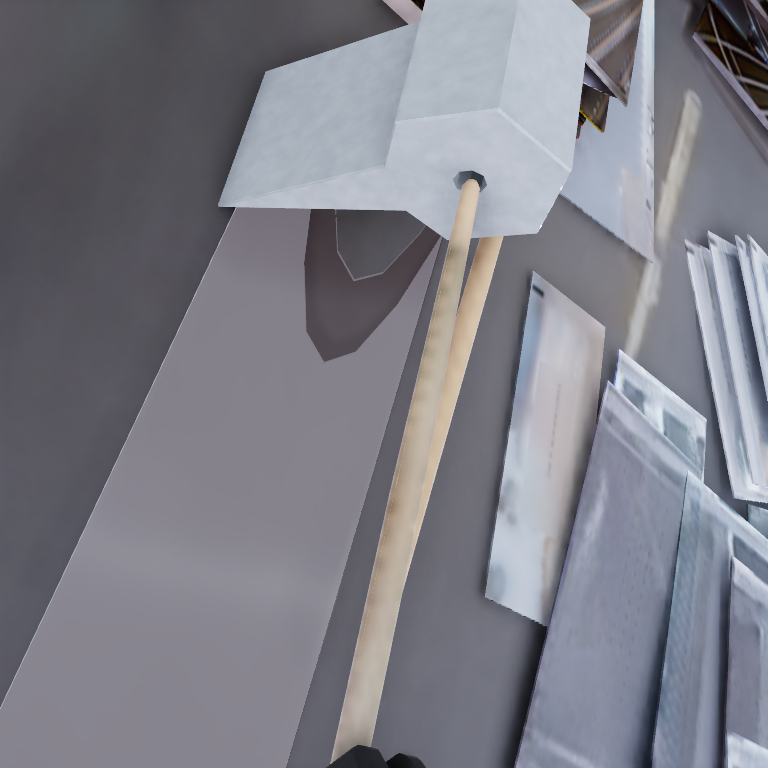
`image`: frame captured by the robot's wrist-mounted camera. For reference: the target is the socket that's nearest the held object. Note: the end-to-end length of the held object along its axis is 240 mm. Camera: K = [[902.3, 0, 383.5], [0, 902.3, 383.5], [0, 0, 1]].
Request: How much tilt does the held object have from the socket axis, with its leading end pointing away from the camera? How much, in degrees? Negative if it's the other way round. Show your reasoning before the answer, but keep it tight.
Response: If it were straight, the held object would be seen about 49° from end-on
It's seen about 56° from end-on
Its tail end leans 56 - 49 = 7° away from the camera, so its leading end points towards the camera
Final answer: -7
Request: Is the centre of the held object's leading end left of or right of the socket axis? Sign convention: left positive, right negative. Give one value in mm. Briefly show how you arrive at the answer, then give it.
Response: Leading end at (472, 182), socket at (470, 182)
Gap along the axis ≈ 2.0 mm
Pushed straight in, it lands at (473, 173)
Its miss has a component of 2.2 px right
Scale that way ≈ 5.44 px/mm
Offset = 2.2 / 5.44 = 0.4 mm
Final answer: -0.4
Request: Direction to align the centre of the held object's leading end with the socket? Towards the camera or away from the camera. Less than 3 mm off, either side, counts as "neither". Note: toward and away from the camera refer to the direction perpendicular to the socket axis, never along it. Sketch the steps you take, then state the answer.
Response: Leading end at (472, 182), socket at (470, 182)
Gap along the axis ≈ 2.0 mm
Pushed straight in, it lands at (473, 173)
Its miss has a component of 8.9 px towards the camera
Scale that way ≈ 3.71 px/mm
Offset = 8.9 / 3.71 = 2.4 mm
Final answer: neither
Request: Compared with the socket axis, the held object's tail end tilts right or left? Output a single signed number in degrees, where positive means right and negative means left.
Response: -1
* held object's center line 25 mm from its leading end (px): (446, 303)
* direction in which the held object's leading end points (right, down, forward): [0.21, -0.91, 0.35]
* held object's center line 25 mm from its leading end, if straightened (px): (450, 294)
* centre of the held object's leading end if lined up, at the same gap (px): (468, 190)
